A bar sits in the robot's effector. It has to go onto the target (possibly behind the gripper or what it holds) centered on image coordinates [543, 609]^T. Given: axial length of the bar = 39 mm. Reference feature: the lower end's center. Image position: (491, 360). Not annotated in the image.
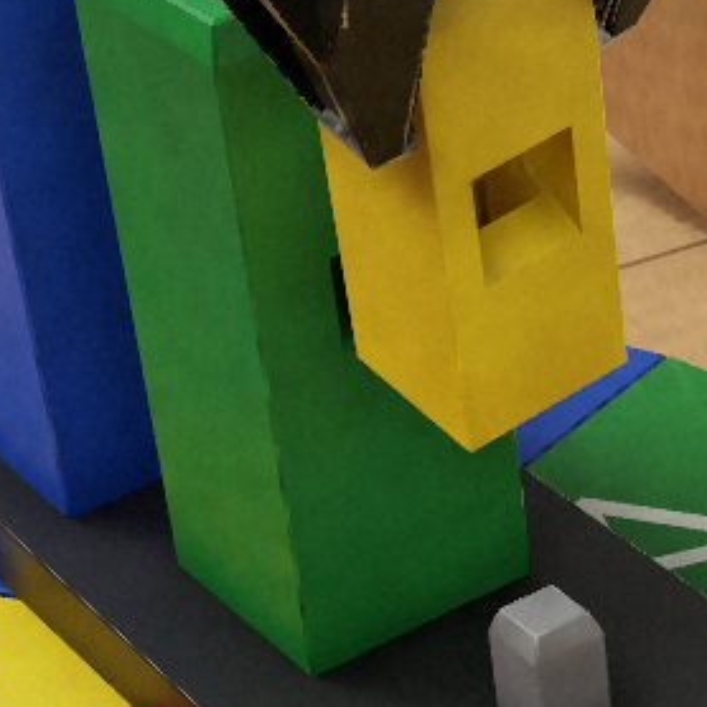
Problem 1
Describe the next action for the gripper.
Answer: Tilt the bar's upper end 10° further from the camera, pivoting on its lower end. Move the bar 1.7 mm to the right and 1.8 mm further from the camera. Then push it straight on.
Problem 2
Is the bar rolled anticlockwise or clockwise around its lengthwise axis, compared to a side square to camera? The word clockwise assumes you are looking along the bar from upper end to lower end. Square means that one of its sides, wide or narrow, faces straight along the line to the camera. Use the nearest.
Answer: anticlockwise
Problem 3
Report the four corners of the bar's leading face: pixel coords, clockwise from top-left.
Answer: (355, 358), (510, 270), (629, 363), (471, 456)
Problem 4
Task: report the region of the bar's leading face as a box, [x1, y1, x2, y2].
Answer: [355, 270, 629, 456]
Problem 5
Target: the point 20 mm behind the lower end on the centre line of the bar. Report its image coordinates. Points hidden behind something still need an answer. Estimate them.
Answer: (462, 140)
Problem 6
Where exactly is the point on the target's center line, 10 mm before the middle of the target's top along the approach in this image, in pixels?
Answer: (530, 500)
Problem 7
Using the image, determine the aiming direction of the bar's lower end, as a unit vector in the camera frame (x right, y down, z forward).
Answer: [0.17, 0.71, 0.68]
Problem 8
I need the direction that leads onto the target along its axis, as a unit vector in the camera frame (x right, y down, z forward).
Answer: [0.16, 0.83, 0.54]
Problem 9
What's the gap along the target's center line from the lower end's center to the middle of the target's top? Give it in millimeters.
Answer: 23.6 mm
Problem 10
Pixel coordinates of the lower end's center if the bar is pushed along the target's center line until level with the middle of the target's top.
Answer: (522, 625)
